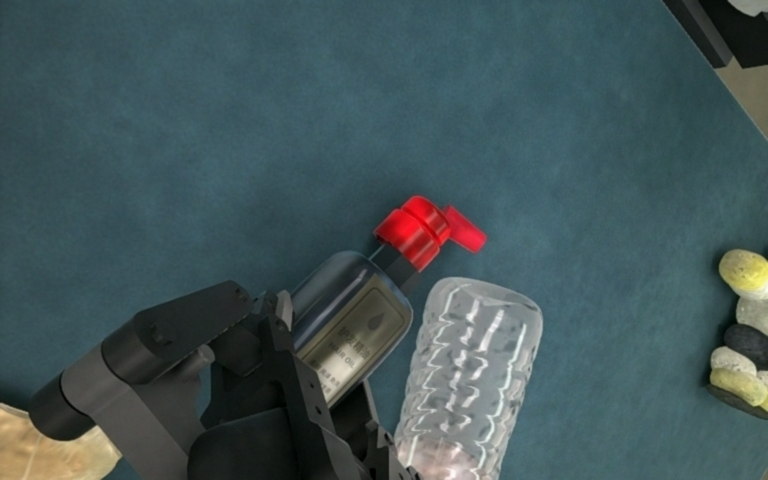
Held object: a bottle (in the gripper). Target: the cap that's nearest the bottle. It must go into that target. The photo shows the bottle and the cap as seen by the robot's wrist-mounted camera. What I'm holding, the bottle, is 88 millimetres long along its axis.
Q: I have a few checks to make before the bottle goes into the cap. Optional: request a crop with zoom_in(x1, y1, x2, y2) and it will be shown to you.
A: zoom_in(260, 200, 490, 430)
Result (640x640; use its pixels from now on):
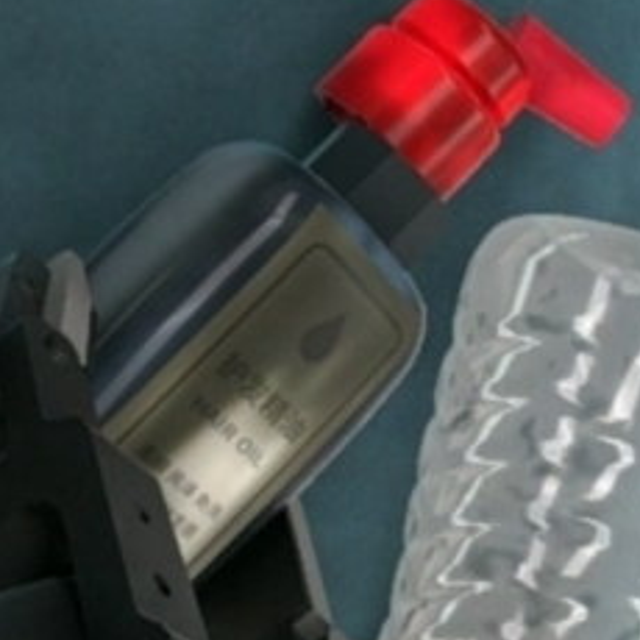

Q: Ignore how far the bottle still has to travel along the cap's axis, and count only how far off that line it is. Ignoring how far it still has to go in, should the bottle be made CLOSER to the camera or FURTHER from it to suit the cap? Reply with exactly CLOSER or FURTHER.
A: FURTHER

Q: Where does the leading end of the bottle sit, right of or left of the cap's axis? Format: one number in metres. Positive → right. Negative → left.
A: 0.006

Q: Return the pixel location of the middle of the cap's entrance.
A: (376, 148)

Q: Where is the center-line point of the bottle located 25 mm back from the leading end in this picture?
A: (295, 276)

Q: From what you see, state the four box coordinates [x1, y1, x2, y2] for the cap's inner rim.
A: [321, 94, 431, 200]

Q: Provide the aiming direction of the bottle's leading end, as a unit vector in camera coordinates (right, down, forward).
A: [0.70, -0.69, 0.20]

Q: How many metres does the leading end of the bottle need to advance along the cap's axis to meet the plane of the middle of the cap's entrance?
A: 0.002 m

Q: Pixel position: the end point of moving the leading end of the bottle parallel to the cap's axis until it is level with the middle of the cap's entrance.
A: (405, 163)
